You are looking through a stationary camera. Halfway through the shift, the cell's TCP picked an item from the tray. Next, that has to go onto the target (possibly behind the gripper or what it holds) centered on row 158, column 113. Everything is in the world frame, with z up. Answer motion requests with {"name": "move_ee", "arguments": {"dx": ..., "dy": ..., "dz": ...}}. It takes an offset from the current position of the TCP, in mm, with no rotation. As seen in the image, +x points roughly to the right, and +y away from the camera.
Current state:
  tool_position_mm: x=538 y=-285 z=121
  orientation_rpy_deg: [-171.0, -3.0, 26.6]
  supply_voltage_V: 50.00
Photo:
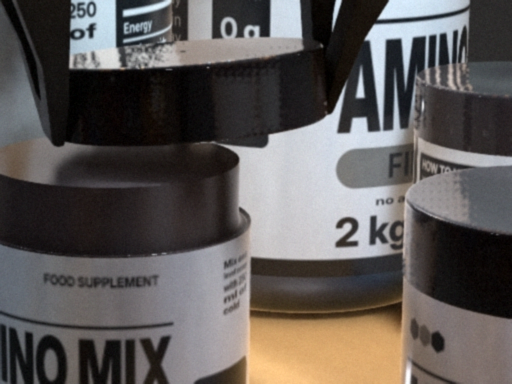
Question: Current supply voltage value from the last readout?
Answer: 50.00 V
